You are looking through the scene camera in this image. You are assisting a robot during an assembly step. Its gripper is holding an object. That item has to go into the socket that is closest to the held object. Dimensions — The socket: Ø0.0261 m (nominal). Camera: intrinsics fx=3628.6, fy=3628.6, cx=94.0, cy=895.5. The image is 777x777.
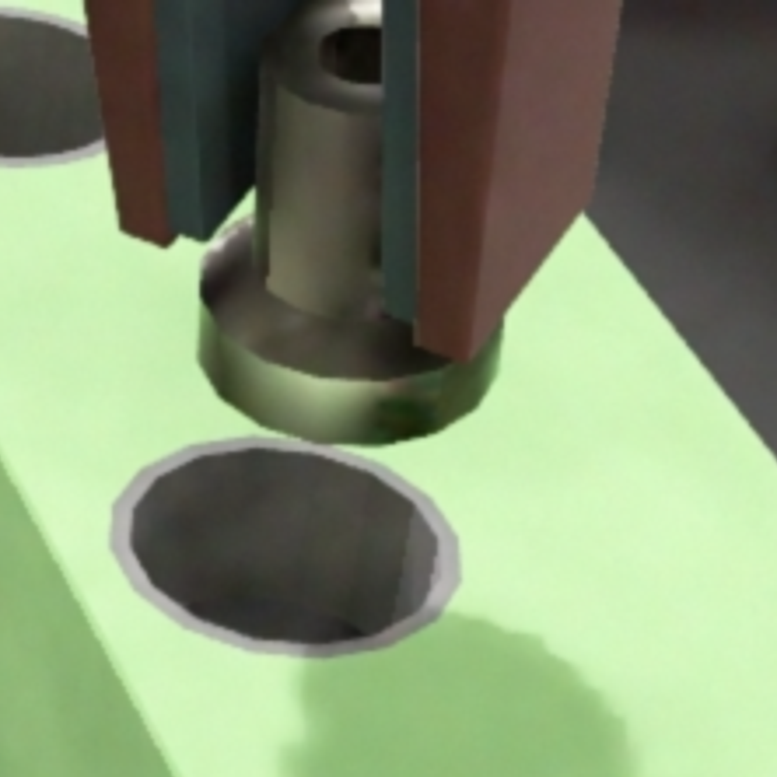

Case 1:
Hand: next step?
Tilt the object's top 4° to the right and 4° away from the viewer, pivoting on its leading end. Move the object 2.4 mm to the left and 3.9 mm away from the viewer. Then slide it straight in.
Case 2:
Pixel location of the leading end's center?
(347, 349)
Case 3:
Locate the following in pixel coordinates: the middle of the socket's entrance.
(285, 543)
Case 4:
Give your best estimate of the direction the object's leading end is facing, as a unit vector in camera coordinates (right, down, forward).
[-0.02, 0.68, 0.73]
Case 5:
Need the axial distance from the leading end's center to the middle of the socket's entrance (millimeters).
22.9 mm
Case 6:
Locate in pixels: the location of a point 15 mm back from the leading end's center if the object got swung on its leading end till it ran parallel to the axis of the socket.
(374, 186)
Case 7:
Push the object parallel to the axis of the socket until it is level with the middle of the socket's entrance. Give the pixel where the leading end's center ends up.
(310, 576)
